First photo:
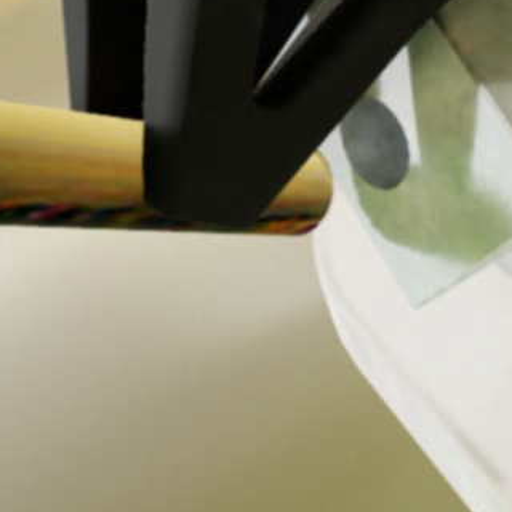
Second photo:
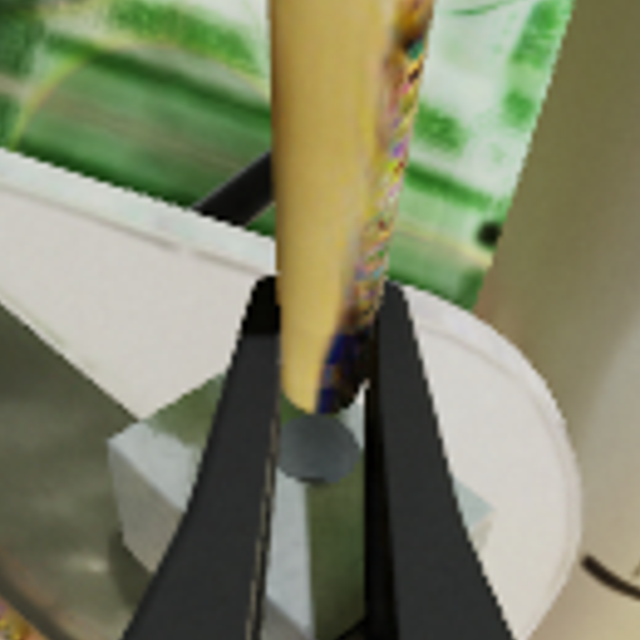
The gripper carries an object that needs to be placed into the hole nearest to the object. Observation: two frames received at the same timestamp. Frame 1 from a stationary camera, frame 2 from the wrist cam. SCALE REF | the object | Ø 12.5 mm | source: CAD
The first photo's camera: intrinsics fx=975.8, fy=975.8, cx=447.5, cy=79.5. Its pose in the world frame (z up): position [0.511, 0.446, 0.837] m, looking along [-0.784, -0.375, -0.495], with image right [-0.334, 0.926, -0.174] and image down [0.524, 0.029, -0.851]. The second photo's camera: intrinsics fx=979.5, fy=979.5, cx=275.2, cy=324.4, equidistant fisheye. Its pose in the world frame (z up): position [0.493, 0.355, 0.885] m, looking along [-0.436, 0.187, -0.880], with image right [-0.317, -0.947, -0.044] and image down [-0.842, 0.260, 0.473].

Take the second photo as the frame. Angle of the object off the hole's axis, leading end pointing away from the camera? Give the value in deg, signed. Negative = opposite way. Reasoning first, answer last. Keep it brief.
If it were straight, the object would be seen about 44° from end-on
It's seen about 20° from end-on
Its rear end leans 44 - 20 = 24° towards the camera, so its leading end points away from the camera
Answer: 24
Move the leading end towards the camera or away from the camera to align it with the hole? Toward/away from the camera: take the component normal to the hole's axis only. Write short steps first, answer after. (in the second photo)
The second photo: leading end at (322, 377), hole at (315, 449)
The first photo: leading end at (303, 190), hole at (374, 143)
Let g be the gap along the axis, d the offset away from the second photo's camera, and s the offset to the right in the second photo
s ≈ 0.2 mm
In the second photo it looks 10.7 mm out along the axis: 0.64 g + 0.77 d = 10.7
In the first photo it looks 2.2 mm across the axis (down is positive): 0.85 d - 0.53 s = 2.2
Solving: g = 13.5 mm, d = 2.7 mm
Answer: towards
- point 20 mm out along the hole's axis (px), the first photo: (265, 188)
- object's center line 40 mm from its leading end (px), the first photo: (31, 165)
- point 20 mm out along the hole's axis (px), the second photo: (322, 358)
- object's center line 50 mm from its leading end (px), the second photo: (335, 207)
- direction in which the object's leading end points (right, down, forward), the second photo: [0.02, 0.39, 0.92]
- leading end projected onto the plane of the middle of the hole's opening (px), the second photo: (317, 436)
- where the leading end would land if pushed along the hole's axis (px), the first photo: (373, 159)
